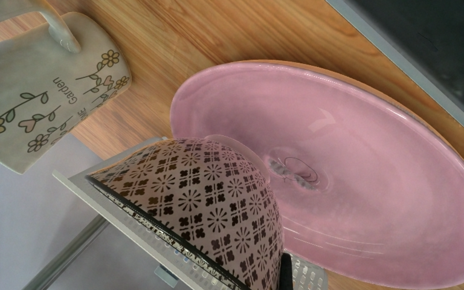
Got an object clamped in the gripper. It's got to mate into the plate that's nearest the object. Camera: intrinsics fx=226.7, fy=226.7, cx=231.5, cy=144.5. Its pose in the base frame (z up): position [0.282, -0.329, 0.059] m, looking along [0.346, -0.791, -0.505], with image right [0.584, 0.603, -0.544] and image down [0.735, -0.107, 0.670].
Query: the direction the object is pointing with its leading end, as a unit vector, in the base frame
[-0.05, 0.02, -1.00]

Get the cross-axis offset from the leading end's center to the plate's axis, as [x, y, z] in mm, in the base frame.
[39.8, 10.6, 0.0]

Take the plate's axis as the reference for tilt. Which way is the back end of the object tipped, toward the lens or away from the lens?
Away from the lens

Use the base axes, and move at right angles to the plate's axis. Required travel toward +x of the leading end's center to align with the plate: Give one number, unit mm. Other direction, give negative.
39.8

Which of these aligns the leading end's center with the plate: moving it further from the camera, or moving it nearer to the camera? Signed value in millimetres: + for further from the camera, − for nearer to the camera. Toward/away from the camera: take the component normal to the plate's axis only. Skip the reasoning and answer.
14.6

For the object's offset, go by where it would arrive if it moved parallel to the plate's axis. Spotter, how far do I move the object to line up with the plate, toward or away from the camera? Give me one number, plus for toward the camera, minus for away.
-14.6 mm

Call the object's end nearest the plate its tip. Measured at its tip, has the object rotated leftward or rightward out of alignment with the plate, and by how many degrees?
Leftward, 2°

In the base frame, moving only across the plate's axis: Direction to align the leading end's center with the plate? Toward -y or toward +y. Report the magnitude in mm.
10.6 mm +y

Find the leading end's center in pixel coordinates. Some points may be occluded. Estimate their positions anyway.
[235, 161]

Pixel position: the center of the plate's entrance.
[280, 197]

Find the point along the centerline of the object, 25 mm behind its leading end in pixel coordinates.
[214, 192]

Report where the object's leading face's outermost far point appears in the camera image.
[230, 175]

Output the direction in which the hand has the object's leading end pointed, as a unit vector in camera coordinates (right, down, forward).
[0.52, -0.71, 0.47]

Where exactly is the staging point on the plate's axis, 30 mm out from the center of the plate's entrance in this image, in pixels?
[259, 235]

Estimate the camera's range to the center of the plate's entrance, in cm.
16.6 cm

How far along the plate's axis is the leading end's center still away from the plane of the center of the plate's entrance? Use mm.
3.7 mm

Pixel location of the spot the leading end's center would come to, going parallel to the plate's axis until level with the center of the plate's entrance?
[238, 157]

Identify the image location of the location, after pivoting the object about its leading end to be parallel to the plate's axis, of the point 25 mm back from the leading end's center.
[213, 190]
